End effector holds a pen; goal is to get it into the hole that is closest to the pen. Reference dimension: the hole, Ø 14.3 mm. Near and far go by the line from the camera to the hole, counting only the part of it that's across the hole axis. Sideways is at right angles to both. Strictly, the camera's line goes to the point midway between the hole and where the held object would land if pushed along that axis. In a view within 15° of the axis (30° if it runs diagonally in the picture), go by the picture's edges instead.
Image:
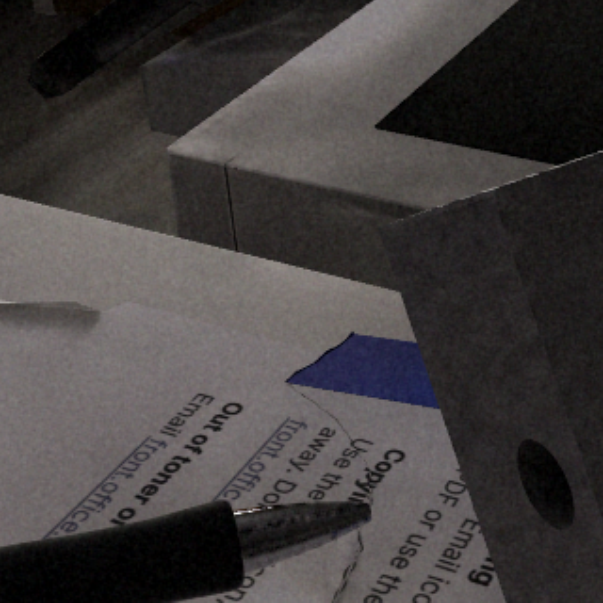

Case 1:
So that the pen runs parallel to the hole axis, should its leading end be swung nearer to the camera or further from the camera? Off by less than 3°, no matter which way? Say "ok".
further
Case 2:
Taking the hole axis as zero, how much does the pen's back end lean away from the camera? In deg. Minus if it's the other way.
8
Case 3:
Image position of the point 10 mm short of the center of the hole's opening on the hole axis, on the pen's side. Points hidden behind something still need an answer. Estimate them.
(488, 511)
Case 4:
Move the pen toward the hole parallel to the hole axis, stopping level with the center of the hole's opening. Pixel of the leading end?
(538, 433)
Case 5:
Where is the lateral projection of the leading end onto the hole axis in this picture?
(379, 565)
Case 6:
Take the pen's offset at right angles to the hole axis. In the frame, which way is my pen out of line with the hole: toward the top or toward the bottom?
top
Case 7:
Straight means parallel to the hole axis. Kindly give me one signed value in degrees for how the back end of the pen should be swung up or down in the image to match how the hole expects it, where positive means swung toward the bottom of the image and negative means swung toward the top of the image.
+12°
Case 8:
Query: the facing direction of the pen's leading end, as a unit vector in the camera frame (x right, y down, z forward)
[0.94, -0.15, 0.32]
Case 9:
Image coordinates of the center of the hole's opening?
(544, 484)
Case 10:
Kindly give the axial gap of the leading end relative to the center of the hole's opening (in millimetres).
28 mm
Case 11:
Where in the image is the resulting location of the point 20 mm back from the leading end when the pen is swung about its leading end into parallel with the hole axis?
(232, 575)
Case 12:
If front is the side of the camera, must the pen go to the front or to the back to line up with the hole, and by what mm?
To the back, 5 mm.
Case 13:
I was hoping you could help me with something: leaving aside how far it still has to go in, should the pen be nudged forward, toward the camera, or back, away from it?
back
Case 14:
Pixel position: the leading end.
(369, 511)
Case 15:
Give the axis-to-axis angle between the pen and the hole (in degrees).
14°
